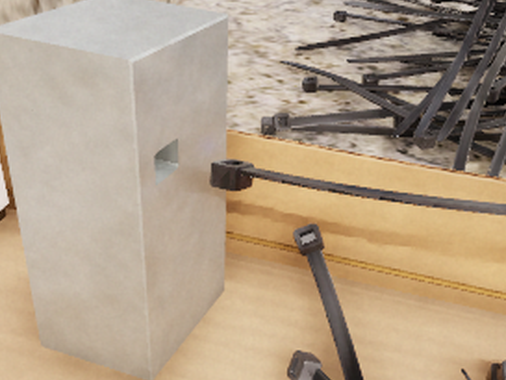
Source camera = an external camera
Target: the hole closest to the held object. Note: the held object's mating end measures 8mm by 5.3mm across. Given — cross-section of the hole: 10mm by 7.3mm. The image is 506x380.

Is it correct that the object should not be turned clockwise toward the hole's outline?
Yes
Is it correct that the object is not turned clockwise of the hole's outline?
No
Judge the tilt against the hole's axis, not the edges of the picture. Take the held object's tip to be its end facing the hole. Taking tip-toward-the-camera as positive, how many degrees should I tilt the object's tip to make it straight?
4 degrees
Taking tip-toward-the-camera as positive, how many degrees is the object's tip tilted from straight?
-4 degrees
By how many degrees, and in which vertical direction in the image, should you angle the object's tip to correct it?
5° up
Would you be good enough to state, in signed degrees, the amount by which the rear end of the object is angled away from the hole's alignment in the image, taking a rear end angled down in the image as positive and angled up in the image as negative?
-5°
